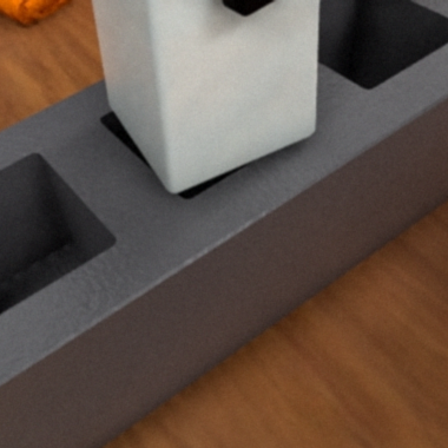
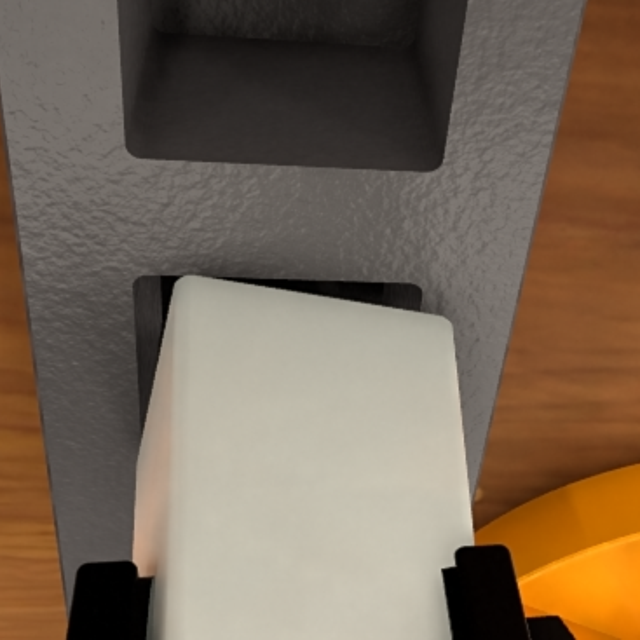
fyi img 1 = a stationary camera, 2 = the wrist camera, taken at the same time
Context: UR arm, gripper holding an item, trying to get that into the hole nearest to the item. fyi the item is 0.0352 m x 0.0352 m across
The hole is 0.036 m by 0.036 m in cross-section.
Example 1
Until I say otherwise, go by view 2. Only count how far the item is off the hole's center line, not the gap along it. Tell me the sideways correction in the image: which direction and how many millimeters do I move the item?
Left, 2 mm
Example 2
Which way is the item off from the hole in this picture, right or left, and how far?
Right, 2 mm
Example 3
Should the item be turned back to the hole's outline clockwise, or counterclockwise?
counterclockwise
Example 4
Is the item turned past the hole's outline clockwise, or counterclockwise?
clockwise
